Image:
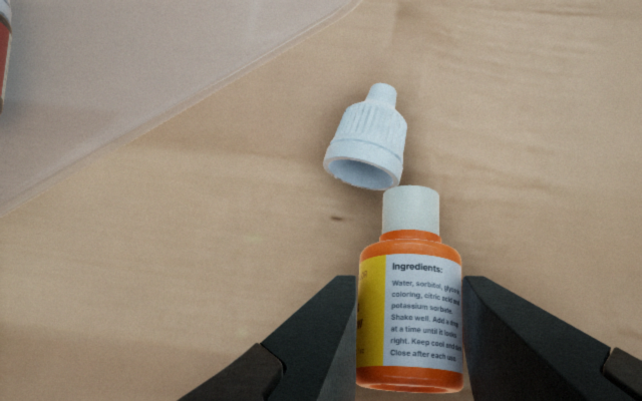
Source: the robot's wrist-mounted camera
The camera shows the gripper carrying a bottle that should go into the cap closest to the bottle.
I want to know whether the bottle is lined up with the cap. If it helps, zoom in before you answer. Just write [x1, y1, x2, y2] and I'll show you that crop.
[250, 81, 570, 401]
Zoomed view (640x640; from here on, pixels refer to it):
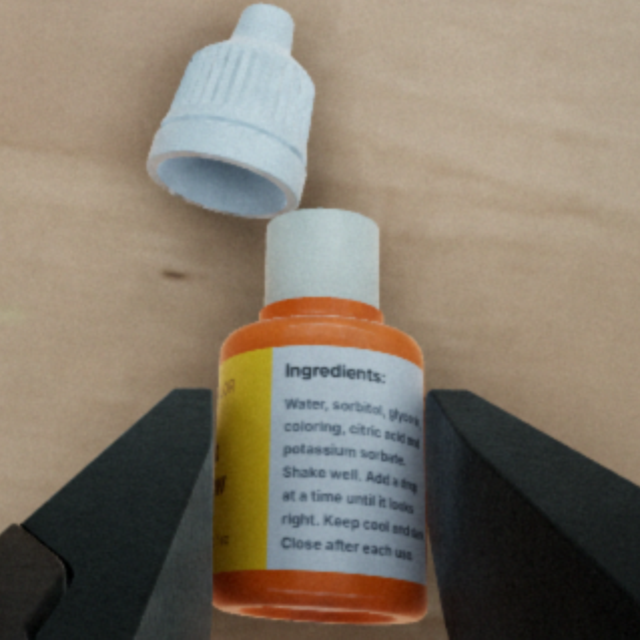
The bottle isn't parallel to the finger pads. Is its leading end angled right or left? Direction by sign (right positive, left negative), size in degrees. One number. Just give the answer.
3
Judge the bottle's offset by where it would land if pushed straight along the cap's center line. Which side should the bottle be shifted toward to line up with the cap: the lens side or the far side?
the far side
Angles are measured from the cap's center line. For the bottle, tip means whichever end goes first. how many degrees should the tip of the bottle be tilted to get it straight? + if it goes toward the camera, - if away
+3°
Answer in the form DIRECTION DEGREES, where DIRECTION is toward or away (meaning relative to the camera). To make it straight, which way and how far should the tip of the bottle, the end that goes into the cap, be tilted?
toward 3
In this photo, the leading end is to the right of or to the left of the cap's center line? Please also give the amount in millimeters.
right, 11 mm
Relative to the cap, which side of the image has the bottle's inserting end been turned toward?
Left
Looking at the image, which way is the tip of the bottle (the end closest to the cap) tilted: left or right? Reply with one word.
left
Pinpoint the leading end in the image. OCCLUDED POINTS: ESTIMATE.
[322, 230]
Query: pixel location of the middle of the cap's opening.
[221, 186]
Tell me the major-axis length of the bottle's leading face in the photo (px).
112 px
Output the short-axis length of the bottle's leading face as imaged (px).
42 px
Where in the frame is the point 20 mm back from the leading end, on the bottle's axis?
[319, 432]
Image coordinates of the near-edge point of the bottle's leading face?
[329, 208]
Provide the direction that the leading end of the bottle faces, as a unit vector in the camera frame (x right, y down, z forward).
[0.07, -0.93, 0.36]
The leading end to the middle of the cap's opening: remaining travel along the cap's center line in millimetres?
6 mm
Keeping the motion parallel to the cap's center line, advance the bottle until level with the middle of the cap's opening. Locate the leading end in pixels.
[335, 176]
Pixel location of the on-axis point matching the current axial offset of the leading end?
[207, 236]
